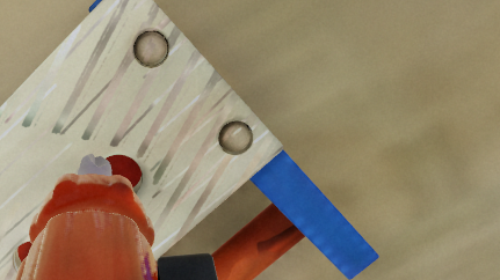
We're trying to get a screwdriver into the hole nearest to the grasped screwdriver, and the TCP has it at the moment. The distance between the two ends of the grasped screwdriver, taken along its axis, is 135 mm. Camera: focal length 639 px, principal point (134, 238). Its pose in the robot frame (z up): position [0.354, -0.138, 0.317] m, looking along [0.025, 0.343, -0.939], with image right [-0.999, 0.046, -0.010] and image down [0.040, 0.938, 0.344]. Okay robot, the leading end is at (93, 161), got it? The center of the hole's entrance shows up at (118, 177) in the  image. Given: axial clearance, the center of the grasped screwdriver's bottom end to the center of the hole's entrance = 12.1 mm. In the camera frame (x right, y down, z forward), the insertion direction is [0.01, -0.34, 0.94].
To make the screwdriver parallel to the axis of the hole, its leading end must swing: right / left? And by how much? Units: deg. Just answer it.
Right, 4°
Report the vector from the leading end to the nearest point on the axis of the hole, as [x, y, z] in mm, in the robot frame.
[-6.5, 8.3, 0.0]
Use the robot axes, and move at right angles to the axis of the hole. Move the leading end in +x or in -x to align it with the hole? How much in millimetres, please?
-x, 6 mm
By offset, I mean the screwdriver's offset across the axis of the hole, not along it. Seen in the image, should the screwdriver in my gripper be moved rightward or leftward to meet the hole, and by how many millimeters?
Rightward, 7 mm
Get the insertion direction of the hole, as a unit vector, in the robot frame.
[0.00, 0.00, -1.00]
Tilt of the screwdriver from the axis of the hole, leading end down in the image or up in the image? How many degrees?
Up, 1°
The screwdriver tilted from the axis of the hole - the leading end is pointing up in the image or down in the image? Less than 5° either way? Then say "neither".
neither
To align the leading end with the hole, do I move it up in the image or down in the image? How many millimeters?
Down, 8 mm
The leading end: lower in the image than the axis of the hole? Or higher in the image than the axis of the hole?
Higher
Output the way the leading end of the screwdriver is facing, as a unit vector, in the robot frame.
[0.07, -0.02, -1.00]
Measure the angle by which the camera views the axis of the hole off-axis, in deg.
15°
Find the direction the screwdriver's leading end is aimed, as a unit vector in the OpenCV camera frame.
[-0.06, -0.36, 0.93]
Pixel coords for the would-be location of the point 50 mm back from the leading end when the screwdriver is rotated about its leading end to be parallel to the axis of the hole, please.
(78, 213)
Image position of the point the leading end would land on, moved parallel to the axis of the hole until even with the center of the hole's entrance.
(96, 152)
